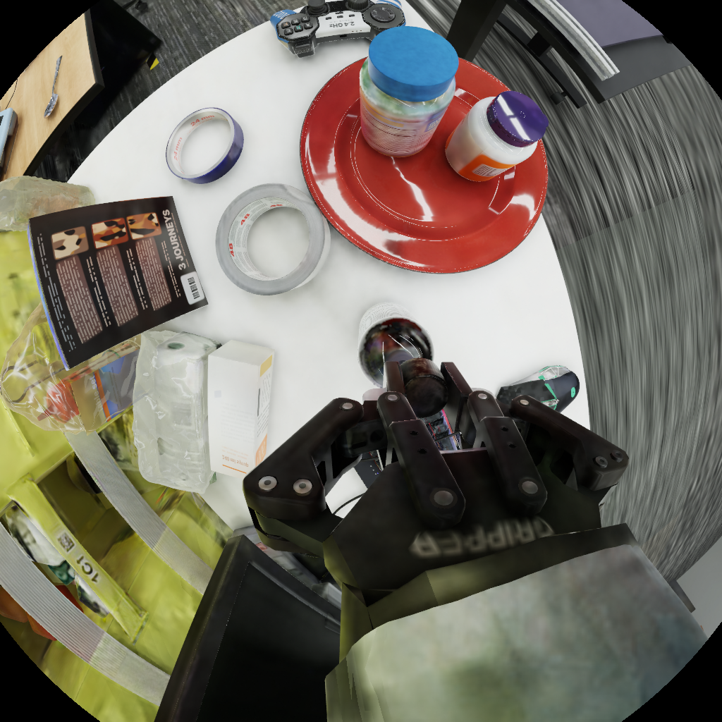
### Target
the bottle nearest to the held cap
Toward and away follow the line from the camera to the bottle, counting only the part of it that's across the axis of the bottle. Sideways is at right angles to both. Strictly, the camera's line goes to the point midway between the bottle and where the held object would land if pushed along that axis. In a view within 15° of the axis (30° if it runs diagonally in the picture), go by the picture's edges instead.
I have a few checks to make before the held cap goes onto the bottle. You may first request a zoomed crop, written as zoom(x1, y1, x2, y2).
zoom(360, 320, 460, 420)
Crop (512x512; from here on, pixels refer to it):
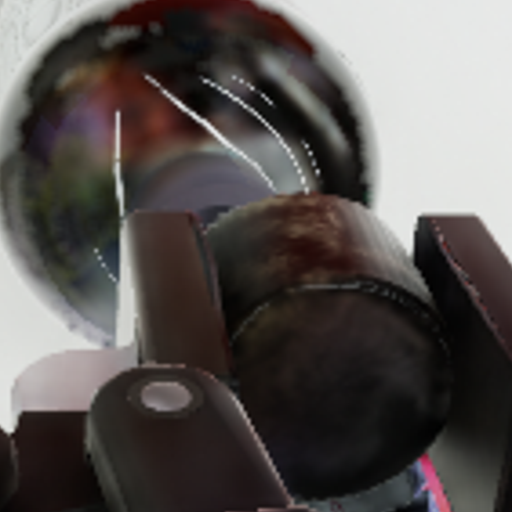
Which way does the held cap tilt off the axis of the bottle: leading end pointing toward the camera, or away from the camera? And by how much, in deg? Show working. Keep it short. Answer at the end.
If it were straight, the held cap would be seen about 24° from end-on
It's seen about 30° from end-on
Its back end leans 30 - 24 = 6° away from the camera, so its leading end points toward the camera
So: Toward, 6°
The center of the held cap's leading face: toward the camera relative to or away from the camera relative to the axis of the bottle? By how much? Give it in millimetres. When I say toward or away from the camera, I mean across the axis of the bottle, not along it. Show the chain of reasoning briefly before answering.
Leading end at (293, 302), bottle at (221, 267)
Gap along the axis ≈ 26.4 mm
Pushed straight on, it lands at (257, 224)
Its miss has a component of 26.5 px toward the camera
Scale that way ≈ 7.45 px/mm
Offset = 26.5 / 7.45 = 3.6 mm
So: Toward, 3.6 mm
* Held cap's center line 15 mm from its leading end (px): (319, 371)
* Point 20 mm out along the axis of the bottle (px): (244, 329)
